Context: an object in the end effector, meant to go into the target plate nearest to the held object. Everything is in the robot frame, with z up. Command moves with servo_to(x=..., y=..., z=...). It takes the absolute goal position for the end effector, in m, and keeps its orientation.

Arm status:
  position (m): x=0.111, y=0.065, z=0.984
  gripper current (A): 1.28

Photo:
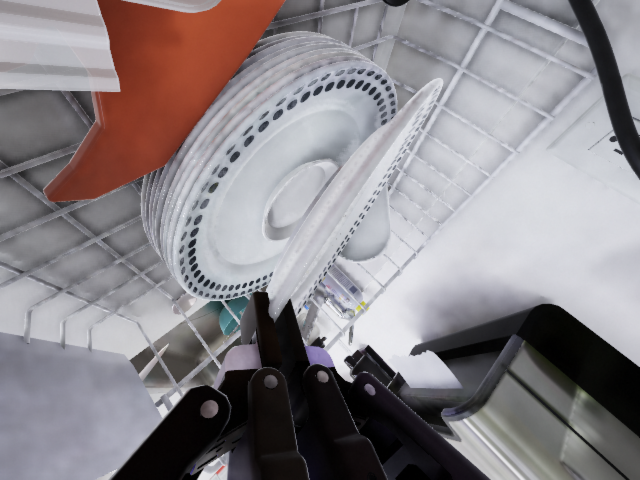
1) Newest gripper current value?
1.28 A

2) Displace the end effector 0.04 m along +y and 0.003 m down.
servo_to(x=0.111, y=0.105, z=0.981)
